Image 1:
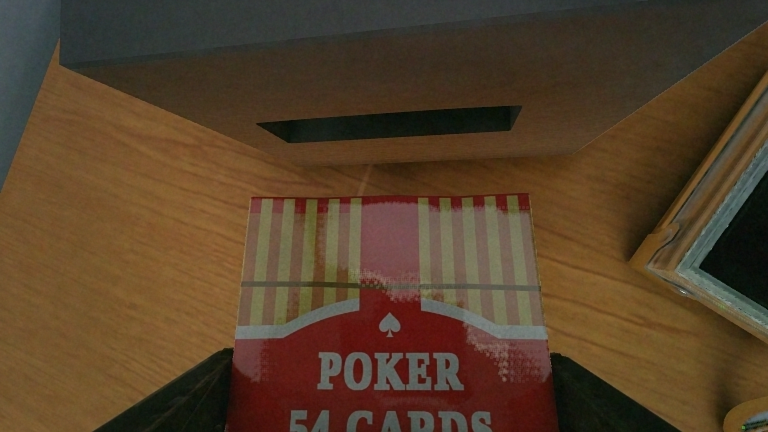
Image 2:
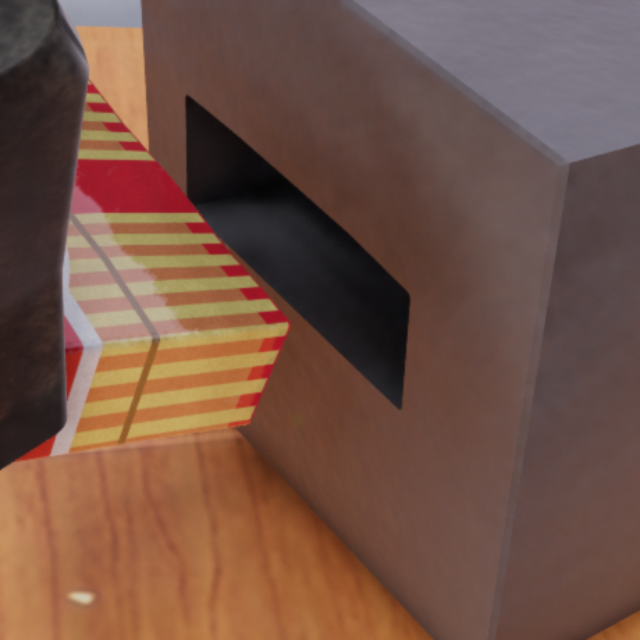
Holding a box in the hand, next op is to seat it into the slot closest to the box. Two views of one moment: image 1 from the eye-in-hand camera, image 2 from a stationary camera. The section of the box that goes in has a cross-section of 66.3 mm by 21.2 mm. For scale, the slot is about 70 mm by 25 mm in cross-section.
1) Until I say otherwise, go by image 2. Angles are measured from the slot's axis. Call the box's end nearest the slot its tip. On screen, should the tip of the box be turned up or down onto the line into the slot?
up

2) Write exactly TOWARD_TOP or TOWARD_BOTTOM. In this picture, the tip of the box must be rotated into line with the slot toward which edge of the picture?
TOWARD_TOP

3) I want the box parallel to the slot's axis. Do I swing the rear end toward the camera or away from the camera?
away

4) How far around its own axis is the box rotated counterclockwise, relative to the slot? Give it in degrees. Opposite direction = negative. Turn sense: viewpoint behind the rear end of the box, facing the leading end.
-9

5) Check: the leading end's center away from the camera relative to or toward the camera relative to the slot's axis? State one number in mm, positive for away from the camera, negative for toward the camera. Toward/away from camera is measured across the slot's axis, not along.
-7

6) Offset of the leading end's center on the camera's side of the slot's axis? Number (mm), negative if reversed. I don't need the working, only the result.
+7

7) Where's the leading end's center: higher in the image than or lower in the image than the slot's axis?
higher

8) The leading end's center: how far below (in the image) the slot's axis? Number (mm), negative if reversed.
-6
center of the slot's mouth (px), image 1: (387, 126)
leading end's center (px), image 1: (389, 207)
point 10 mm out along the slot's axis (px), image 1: (387, 162)
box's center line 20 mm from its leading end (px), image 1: (389, 285)
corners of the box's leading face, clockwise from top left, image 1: (247, 194), (532, 191), (507, 217), (273, 219)
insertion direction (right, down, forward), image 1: [-0.01, -1.00, 0.05]
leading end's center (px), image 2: (164, 237)
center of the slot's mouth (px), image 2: (288, 243)
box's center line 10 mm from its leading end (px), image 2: (104, 240)
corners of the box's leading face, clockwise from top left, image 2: (80, 61), (296, 322), (252, 425), (50, 165)
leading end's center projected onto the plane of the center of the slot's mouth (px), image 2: (295, 204)
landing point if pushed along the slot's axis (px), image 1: (387, 117)

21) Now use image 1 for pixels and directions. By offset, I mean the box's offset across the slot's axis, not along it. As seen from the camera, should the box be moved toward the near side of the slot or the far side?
far

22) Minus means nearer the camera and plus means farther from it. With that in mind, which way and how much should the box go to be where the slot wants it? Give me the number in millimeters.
+9 mm
